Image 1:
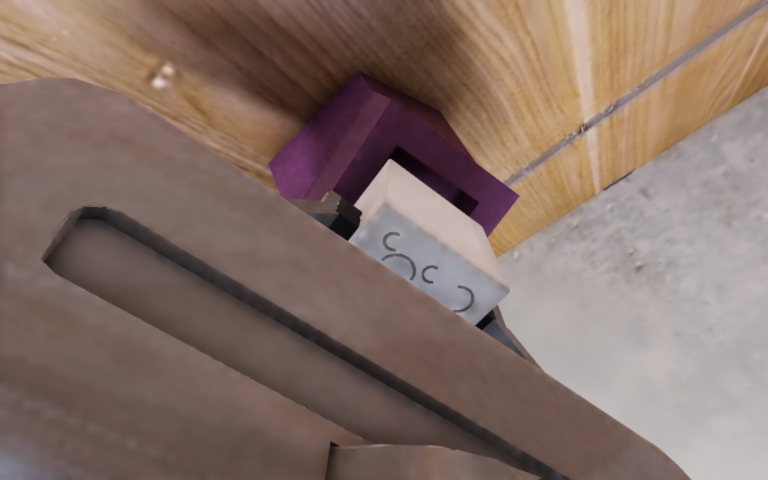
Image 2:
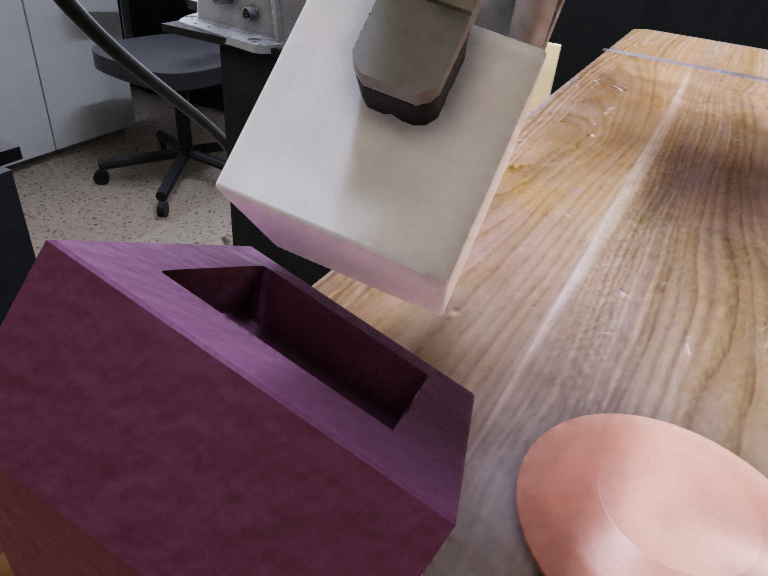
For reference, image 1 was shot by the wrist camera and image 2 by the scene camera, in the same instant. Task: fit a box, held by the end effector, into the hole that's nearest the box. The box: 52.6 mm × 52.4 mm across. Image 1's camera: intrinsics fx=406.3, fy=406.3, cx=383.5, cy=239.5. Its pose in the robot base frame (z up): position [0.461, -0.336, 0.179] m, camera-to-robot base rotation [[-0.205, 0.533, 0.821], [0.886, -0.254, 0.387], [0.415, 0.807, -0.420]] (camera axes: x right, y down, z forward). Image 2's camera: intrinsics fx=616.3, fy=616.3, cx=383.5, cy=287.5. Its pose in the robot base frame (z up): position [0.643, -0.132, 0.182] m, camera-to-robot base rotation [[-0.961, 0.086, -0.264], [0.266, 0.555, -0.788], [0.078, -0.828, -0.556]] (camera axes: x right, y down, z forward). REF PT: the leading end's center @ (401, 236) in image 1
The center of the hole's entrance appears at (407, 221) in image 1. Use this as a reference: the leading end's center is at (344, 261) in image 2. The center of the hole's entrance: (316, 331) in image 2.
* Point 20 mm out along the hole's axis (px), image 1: (421, 238)
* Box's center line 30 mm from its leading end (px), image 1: (401, 268)
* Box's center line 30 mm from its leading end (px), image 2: (394, 152)
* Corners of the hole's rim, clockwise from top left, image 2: (158, 270), (263, 265), (428, 375), (396, 433)
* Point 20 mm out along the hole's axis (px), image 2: (360, 259)
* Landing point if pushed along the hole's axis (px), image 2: (309, 317)
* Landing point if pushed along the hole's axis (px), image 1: (391, 222)
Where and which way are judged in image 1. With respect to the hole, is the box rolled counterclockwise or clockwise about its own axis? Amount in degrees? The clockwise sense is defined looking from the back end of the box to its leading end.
Clockwise, 1°
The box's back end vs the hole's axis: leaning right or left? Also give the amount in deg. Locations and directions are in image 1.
Left, 17°
